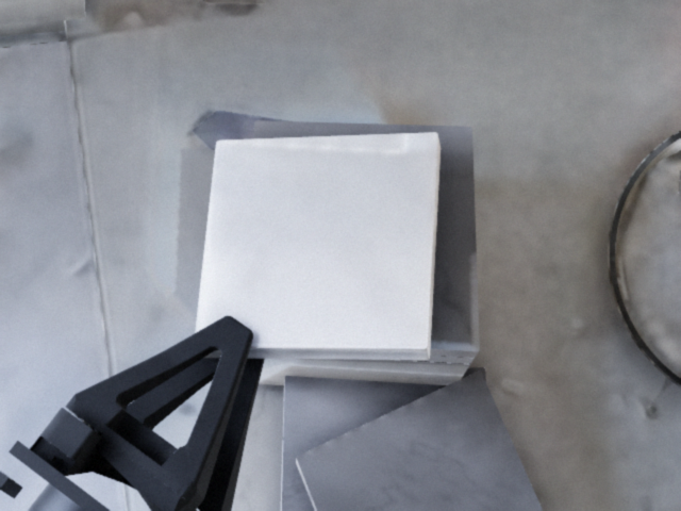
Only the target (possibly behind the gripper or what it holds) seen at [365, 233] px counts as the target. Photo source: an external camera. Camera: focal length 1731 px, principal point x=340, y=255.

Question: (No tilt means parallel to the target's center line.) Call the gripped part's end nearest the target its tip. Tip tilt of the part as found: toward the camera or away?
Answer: As found, the tip is tilted 3° toward the camera.
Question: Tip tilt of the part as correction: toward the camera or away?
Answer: As correction, the tip should be tilted 3° away from the camera.
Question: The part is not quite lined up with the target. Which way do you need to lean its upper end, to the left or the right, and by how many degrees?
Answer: To the right, 11°
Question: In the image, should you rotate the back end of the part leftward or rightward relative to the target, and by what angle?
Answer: Rightward, 11°
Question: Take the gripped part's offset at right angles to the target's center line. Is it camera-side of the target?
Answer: Yes.
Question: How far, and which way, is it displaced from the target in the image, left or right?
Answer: 17.4 mm left
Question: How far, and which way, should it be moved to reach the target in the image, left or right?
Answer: 17.4 mm right
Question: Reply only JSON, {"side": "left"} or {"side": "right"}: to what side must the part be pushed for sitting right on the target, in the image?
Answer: {"side": "right"}
